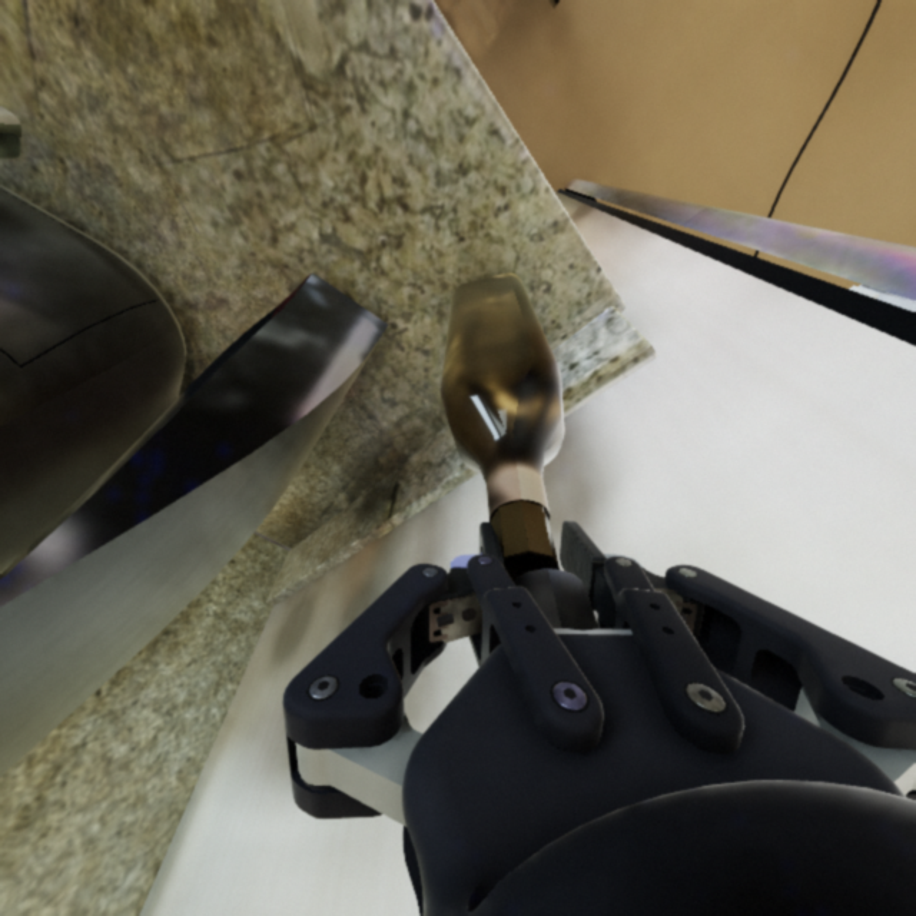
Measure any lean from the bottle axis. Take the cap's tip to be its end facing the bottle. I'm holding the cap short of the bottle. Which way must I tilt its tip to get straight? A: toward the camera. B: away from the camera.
A
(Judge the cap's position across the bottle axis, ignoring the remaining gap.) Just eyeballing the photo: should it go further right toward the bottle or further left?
It should go further left.
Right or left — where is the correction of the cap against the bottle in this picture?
Left
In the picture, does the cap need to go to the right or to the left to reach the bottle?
It needs to go to the left.
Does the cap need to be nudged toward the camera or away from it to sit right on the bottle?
Toward it
